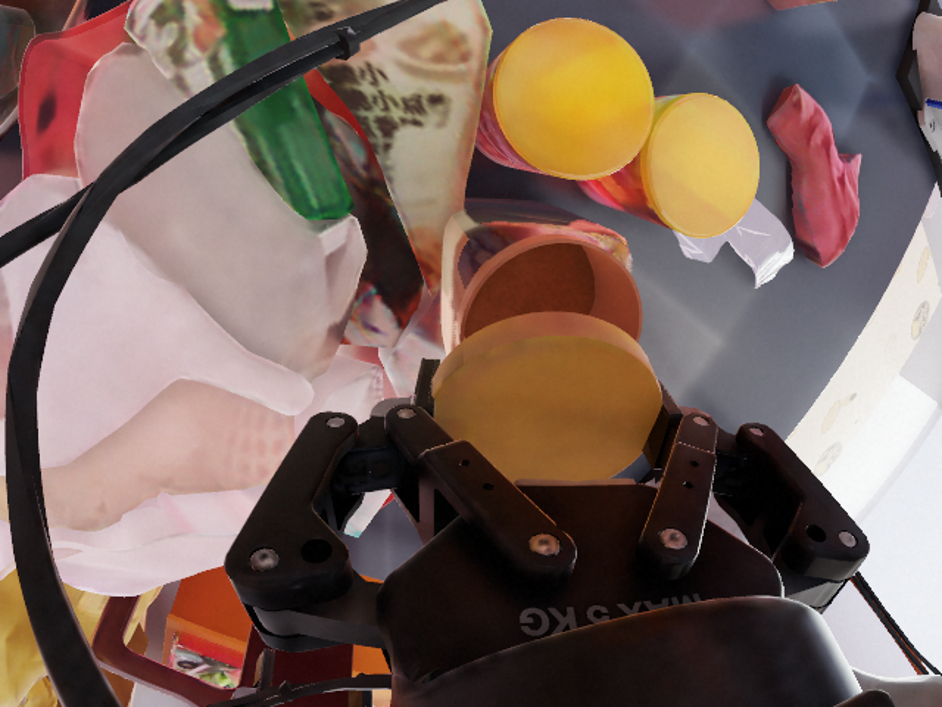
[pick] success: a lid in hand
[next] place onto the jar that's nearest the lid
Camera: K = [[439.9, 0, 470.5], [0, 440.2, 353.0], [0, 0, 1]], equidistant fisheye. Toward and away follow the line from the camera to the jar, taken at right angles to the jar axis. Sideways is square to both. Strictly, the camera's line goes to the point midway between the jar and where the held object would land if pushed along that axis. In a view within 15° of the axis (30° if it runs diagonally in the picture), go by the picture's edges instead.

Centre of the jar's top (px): (556, 335)
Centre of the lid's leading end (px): (543, 408)
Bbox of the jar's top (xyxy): [459, 238, 642, 416]
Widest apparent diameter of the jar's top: 193 px
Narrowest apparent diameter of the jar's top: 167 px
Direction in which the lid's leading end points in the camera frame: [0.01, -0.62, 0.78]
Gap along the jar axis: 24.2 mm
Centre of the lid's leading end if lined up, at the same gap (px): (579, 364)
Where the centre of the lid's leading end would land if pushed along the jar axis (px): (525, 374)

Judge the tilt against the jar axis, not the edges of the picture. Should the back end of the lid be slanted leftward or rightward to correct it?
It should be slanted rightward.

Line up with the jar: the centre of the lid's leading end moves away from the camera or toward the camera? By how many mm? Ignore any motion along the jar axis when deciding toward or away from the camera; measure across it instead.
Toward, 7.7 mm

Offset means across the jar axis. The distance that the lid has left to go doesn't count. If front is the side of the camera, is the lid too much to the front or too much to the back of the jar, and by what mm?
Too much to the back, 7.7 mm.

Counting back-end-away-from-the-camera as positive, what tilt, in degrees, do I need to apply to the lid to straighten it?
-5 degrees

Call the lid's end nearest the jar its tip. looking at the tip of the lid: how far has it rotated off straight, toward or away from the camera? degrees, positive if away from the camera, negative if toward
-5°
